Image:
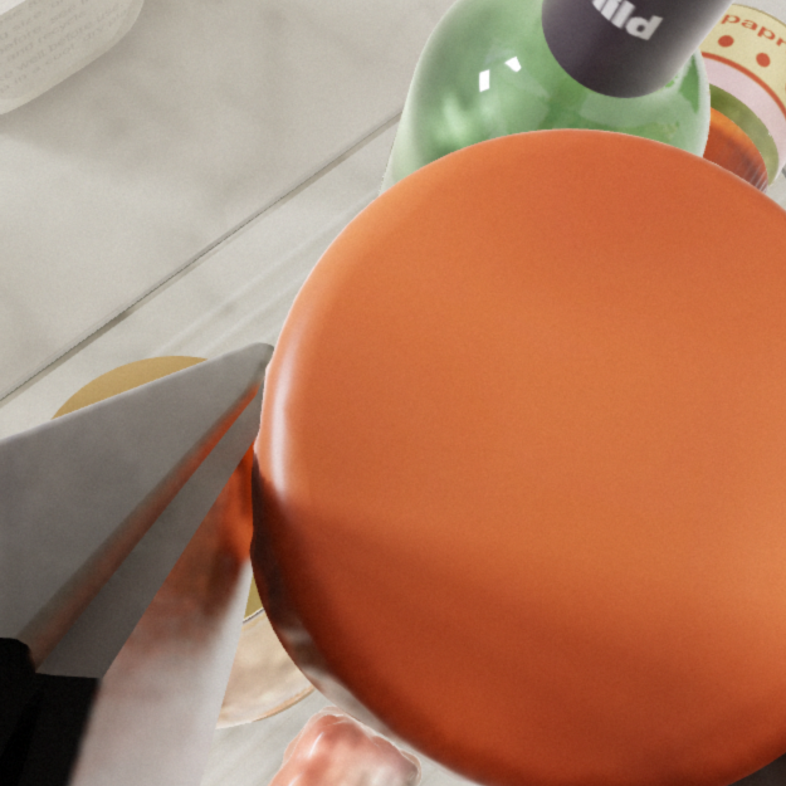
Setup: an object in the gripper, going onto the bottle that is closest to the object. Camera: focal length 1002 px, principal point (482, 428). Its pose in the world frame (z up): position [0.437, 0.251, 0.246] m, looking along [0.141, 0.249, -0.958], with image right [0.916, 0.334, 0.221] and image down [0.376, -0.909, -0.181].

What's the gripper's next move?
Shift the object 0.0170 m left and 0.0036 m up in the image. Then slide it straight on.
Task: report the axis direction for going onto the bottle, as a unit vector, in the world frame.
[0.00, 0.00, -1.00]
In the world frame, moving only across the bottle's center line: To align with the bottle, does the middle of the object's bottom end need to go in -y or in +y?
-y
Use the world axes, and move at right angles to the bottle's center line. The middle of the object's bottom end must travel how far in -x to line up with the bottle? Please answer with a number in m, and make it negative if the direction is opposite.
0.0172
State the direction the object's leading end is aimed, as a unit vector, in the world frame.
[0.00, -0.03, -1.00]
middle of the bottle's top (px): (176, 493)
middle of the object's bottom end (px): (474, 519)
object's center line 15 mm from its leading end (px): (560, 474)
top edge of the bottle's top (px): (184, 354)
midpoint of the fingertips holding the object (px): (432, 429)
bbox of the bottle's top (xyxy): [23, 355, 320, 638]
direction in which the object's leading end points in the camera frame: [-0.23, 0.20, 0.95]
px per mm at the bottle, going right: 14.5
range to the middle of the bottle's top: 7.5 cm
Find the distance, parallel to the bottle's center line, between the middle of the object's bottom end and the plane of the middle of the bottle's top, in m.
Hard to tell from nearly end-on: probably 0.0200 to 0.0310 m. A side view would settle it.
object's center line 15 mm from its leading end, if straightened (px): (556, 483)
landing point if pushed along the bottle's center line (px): (411, 547)
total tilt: 2°
